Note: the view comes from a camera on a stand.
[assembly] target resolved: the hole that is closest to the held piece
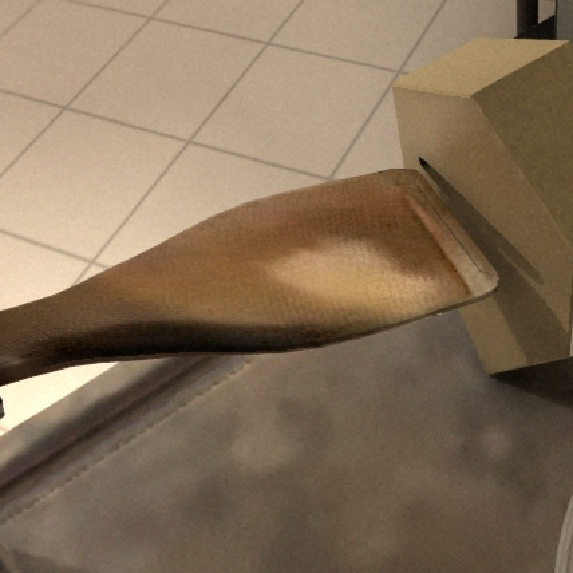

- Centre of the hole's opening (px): (476, 217)
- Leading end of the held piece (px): (456, 223)
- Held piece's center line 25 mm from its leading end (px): (386, 243)
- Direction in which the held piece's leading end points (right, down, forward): [0.88, -0.23, 0.42]
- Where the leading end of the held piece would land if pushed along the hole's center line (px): (474, 212)

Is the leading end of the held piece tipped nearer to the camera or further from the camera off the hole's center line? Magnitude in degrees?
9° further

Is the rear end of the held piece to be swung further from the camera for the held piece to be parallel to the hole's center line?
Yes

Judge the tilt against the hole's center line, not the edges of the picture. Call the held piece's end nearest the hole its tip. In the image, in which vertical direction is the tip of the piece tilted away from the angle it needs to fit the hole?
Down

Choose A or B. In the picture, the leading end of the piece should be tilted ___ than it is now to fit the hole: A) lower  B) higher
B
